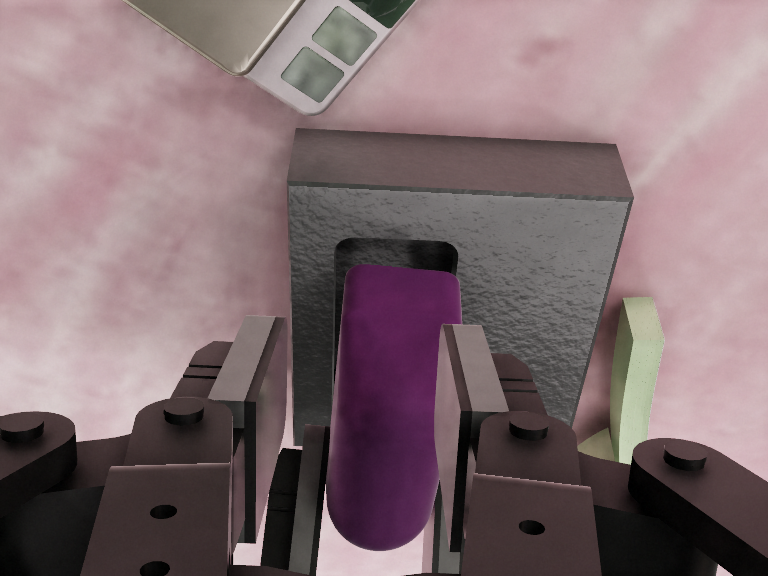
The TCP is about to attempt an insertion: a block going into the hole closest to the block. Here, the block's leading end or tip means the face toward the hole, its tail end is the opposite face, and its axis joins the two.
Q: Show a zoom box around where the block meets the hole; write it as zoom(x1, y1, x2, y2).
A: zoom(150, 130, 590, 570)
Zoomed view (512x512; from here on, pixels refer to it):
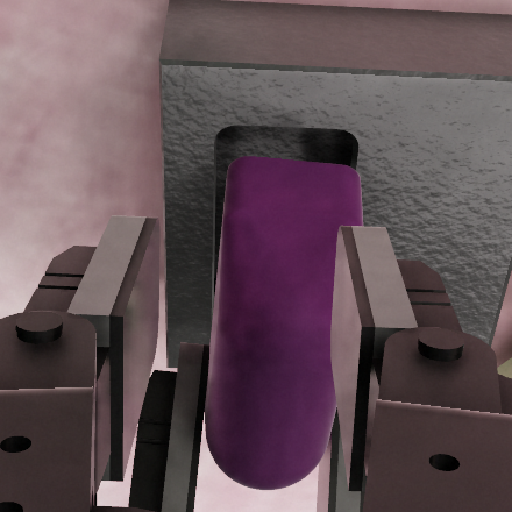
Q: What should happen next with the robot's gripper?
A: Roll the block 3 degrees anticlockwise, as seen from its tail end. Shift the block 2 mm away from the viewer. Then guide it straight in.
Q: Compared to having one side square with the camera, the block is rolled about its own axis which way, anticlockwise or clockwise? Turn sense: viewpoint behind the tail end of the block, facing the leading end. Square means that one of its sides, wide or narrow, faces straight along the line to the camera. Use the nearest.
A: Clockwise
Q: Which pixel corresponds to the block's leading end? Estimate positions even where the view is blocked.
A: (279, 270)
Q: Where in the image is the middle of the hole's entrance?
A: (279, 243)
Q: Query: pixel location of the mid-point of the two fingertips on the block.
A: (267, 386)
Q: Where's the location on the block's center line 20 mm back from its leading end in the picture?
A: (277, 338)
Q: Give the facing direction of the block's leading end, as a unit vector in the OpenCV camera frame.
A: [0.03, -0.64, 0.77]
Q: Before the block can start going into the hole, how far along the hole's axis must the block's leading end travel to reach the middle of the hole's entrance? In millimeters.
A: 11 mm
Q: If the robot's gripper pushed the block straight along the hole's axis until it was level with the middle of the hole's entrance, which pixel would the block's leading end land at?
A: (280, 237)
